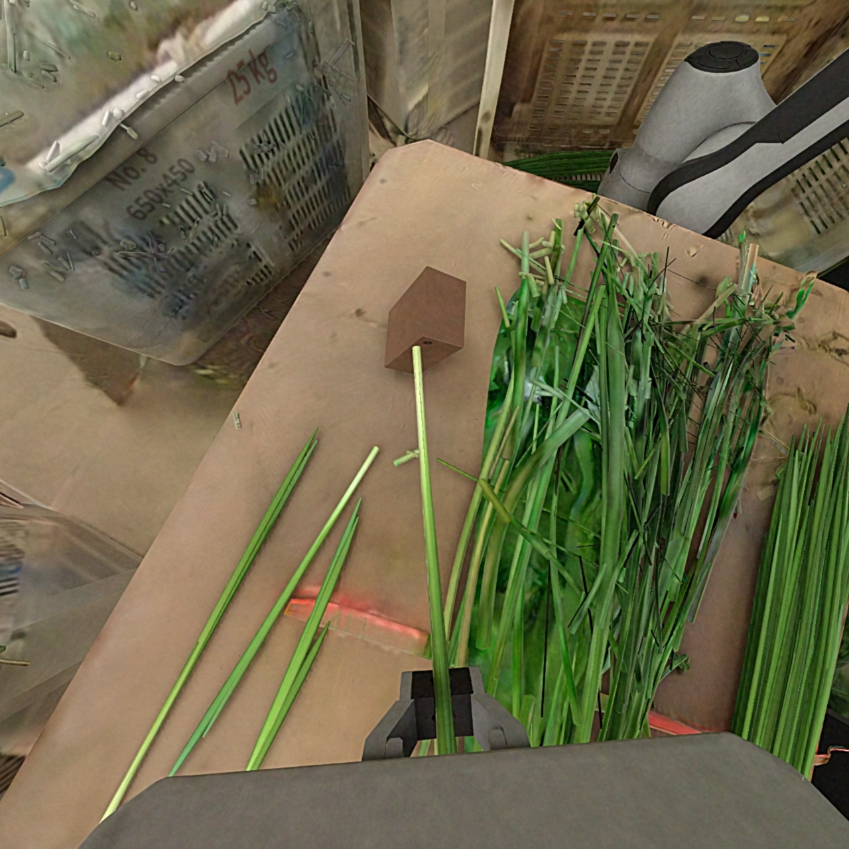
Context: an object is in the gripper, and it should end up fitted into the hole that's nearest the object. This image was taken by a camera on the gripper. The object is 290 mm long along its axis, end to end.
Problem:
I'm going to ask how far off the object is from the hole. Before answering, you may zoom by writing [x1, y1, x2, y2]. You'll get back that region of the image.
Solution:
[360, 320, 460, 420]
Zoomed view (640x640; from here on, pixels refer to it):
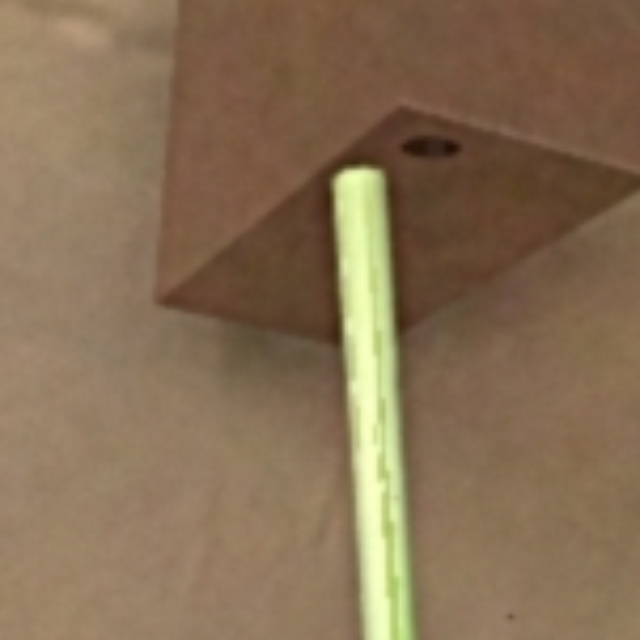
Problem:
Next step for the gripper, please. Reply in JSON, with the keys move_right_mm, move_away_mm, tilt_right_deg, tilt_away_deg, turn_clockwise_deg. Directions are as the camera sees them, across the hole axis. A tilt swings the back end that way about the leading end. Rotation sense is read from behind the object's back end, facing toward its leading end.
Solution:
{"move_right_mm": 6.9, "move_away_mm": 5.1, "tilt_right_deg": -7, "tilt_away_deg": 5, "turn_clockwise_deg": 0}
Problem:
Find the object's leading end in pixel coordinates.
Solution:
[358, 170]
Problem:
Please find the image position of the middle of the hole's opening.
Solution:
[431, 147]
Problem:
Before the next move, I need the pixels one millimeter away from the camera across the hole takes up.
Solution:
4.4
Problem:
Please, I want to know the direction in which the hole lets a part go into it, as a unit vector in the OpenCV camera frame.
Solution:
[0.06, -0.98, 0.18]
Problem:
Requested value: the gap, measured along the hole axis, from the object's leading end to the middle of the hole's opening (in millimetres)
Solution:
5 mm
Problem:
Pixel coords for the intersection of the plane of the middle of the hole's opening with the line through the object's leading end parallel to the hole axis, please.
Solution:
[361, 120]
